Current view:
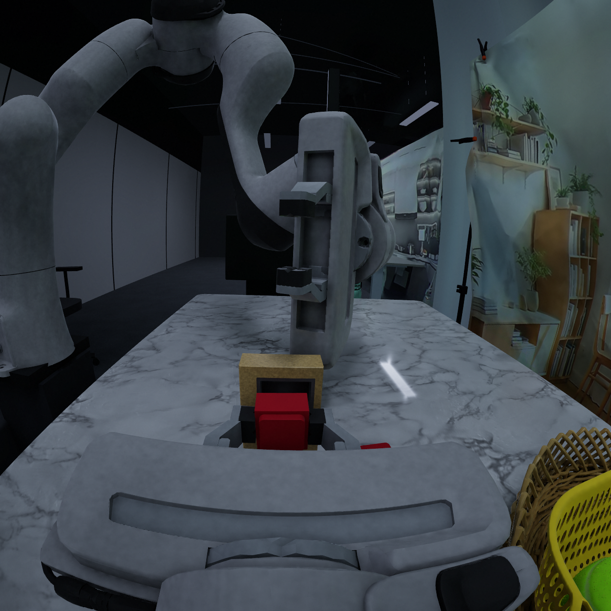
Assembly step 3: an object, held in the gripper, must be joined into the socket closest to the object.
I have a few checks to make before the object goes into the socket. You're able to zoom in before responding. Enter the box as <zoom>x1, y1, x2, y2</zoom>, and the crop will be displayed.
<zoom>230, 350, 330, 450</zoom>
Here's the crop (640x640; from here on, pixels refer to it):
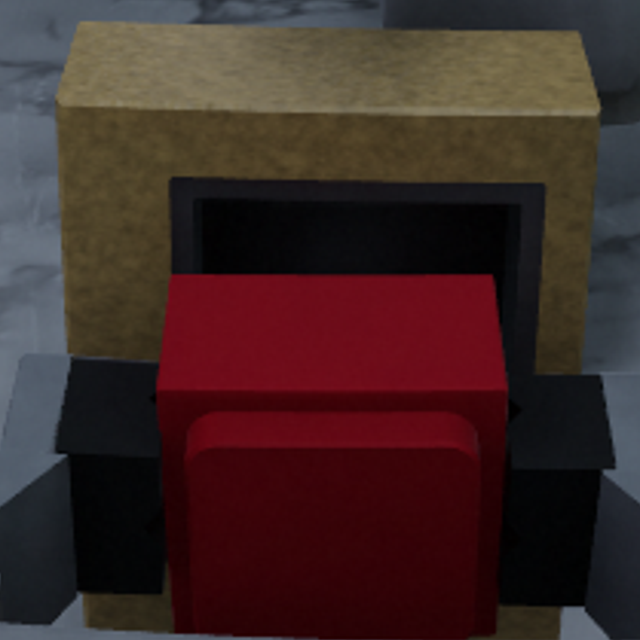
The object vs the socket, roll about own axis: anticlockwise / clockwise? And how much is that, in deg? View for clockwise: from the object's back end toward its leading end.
Anticlockwise, 1 degree
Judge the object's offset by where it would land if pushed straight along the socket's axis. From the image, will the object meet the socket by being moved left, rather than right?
No
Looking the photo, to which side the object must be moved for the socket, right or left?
Right
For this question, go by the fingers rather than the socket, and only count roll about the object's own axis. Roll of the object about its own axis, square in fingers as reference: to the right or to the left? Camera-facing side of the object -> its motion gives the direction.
Left
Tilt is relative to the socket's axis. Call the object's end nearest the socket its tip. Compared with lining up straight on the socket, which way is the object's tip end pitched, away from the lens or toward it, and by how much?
Toward the lens, 4°
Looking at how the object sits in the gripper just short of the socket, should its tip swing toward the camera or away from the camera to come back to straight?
Its tip should swing 4° away from the camera.
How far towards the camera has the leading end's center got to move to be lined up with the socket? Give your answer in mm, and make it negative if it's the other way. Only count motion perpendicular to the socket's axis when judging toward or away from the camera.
-0.3
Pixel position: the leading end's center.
(332, 400)
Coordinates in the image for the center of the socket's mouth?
(355, 340)
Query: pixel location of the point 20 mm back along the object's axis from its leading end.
(333, 527)
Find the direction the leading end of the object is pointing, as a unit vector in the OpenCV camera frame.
[-0.07, -0.31, 0.95]
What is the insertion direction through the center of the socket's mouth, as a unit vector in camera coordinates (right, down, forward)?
[-0.07, -0.24, 0.97]
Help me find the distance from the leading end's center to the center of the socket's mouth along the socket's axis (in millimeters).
12.4 mm
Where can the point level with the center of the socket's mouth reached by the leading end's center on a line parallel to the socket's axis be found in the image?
(332, 338)
